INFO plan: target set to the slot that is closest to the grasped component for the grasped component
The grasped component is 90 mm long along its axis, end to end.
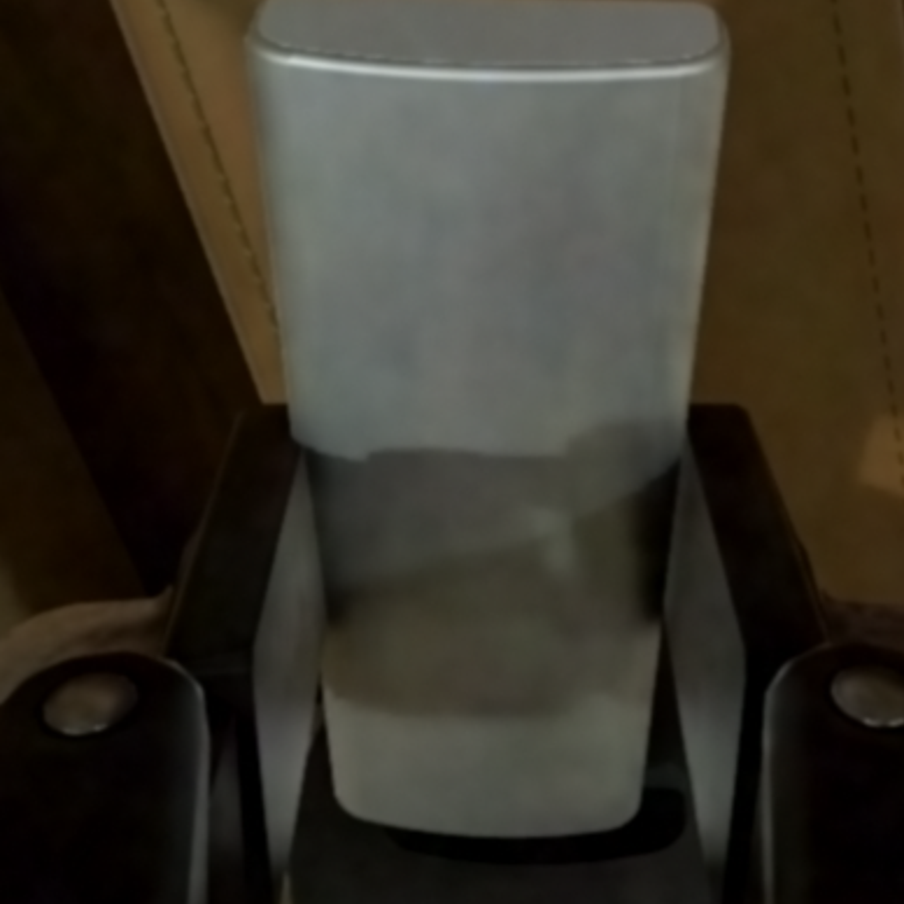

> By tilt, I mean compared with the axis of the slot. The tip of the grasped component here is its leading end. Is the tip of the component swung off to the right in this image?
No.
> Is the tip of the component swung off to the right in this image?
No.
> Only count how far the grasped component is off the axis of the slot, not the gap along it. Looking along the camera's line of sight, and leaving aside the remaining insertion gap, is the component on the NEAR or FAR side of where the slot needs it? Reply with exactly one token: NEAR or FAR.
FAR
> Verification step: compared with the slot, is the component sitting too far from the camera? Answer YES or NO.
YES
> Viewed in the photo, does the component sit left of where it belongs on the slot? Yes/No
Yes
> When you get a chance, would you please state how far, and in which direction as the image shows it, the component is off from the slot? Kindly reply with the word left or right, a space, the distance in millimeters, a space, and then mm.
left 4 mm
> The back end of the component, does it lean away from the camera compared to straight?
Yes
